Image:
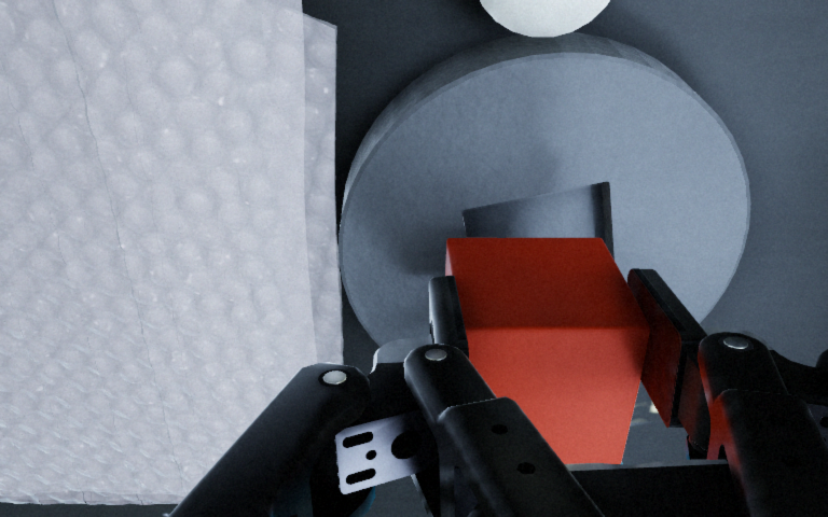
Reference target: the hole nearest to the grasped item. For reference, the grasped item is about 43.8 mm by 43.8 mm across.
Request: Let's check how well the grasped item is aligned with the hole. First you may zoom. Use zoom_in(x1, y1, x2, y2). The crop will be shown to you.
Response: zoom_in(270, 70, 670, 470)
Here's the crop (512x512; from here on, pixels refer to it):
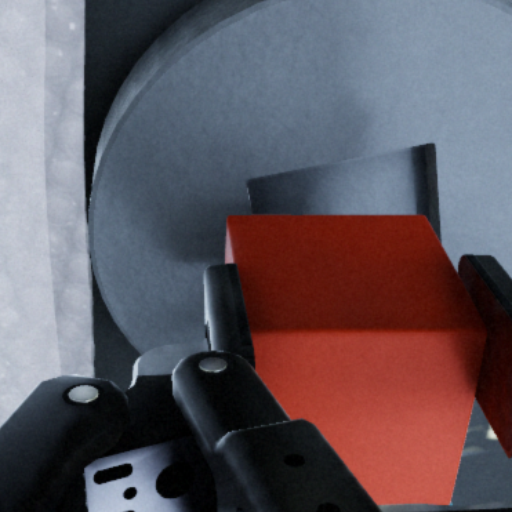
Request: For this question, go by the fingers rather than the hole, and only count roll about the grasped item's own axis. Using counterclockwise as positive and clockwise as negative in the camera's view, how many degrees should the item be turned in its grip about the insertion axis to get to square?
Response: +2°
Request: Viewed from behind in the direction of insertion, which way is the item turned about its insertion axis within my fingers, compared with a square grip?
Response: Clockwise
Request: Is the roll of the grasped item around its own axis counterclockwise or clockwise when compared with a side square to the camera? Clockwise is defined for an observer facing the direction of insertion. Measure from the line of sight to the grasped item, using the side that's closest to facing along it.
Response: clockwise
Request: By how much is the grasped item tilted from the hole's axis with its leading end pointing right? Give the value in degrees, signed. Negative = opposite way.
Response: -1
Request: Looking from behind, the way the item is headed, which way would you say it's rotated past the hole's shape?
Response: Clockwise.
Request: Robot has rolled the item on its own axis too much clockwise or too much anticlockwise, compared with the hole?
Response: clockwise
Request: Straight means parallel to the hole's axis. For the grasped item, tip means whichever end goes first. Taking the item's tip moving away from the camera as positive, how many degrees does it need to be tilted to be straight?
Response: -4°
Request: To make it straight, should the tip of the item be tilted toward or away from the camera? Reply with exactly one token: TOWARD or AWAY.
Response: TOWARD
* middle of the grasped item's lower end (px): (317, 296)
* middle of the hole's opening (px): (349, 238)
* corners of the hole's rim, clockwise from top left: (245, 179), (435, 142), (444, 292), (274, 323)
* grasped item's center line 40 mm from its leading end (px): (350, 412)
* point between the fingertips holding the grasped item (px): (344, 302)
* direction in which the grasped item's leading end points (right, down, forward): [-0.03, -0.50, 0.86]
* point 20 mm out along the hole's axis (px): (365, 286)
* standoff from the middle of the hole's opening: 22.8 mm
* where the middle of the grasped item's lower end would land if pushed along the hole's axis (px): (303, 241)
